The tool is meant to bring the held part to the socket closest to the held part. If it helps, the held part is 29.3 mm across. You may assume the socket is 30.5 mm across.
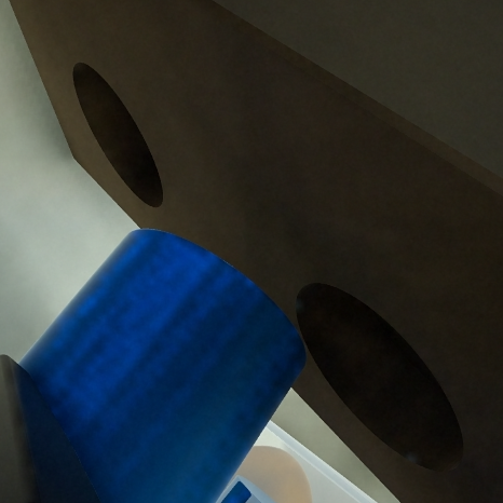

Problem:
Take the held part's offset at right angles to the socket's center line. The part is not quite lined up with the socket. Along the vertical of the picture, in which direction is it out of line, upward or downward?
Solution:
Upward
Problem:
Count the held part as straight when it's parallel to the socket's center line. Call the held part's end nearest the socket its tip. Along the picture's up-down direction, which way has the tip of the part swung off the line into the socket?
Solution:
Upward
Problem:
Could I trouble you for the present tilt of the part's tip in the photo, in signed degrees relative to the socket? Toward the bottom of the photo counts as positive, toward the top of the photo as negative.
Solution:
-18°
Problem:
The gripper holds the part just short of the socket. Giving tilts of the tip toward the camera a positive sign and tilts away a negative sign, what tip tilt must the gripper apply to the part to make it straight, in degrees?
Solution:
+3°
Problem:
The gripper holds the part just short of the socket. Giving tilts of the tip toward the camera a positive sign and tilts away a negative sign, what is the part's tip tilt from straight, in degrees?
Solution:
-3°
